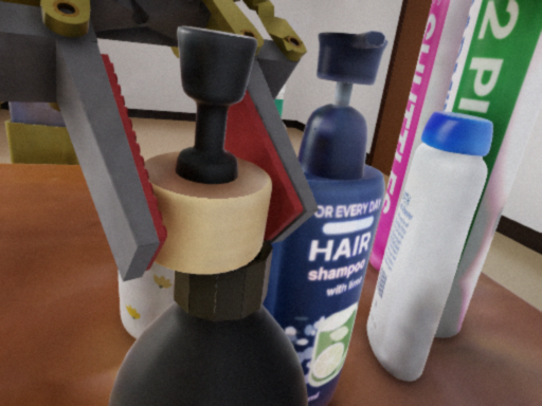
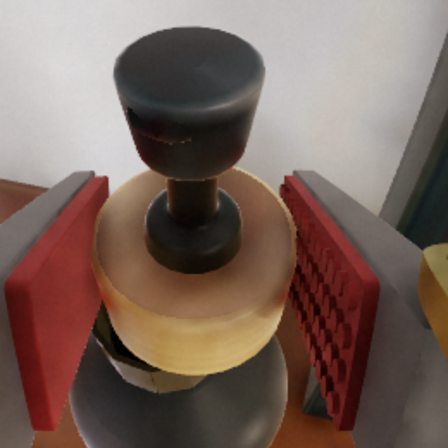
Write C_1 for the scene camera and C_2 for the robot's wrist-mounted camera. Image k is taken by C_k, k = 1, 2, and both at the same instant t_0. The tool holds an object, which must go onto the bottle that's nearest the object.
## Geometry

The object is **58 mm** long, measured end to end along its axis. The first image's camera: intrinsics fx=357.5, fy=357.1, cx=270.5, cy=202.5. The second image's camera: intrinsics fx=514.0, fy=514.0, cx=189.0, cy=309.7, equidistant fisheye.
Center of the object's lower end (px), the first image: [201, 238]
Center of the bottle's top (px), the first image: [224, 242]
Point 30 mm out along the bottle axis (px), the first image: [231, 152]
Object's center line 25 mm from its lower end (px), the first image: [208, 161]
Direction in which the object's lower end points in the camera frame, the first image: [-0.15, 0.89, 0.43]
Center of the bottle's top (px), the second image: [158, 302]
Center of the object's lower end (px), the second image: [195, 294]
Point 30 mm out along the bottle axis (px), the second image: [141, 229]
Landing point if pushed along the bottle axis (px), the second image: [195, 301]
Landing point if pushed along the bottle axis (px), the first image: [201, 248]
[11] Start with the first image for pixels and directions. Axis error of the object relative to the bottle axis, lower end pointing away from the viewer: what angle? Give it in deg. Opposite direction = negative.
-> +4.9
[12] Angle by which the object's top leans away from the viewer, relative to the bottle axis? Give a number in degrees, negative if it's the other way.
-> -4.9
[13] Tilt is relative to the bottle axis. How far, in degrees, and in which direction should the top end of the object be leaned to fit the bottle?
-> 1.7° to the left
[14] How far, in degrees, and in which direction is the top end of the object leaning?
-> 1.7° to the right
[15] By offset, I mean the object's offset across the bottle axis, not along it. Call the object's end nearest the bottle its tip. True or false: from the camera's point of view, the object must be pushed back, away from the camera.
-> True
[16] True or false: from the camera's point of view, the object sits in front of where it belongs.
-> True
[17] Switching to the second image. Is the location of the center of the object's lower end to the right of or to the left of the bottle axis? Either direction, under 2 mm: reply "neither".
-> Right
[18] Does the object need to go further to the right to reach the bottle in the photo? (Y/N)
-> N
